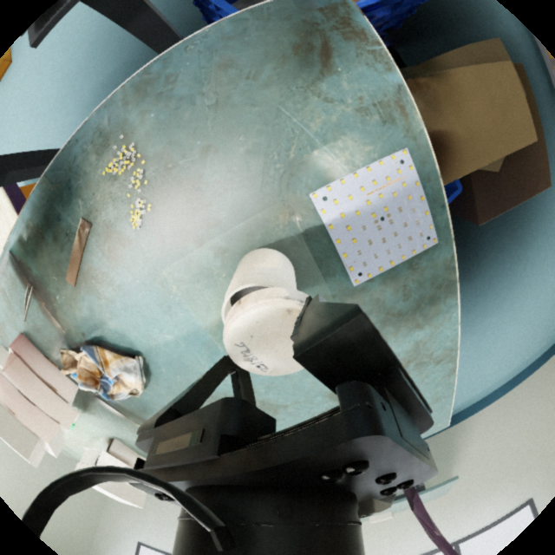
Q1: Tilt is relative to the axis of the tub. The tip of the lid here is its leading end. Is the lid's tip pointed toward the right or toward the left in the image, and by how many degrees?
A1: Toward the left, 6°

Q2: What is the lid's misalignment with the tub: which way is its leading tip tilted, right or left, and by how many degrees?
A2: Left, 6 degrees

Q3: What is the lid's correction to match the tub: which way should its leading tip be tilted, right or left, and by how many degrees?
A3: Right, 6 degrees

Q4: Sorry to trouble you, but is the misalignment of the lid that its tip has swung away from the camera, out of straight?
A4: No

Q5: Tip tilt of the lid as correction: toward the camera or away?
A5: As correction, the tip should be tilted 5° away from the camera.

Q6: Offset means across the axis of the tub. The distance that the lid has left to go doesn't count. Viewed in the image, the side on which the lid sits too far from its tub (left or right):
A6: Right

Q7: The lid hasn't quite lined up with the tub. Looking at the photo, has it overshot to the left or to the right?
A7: It has overshot to the right.

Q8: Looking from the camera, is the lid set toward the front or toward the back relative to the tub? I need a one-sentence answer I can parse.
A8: It is set toward the front.
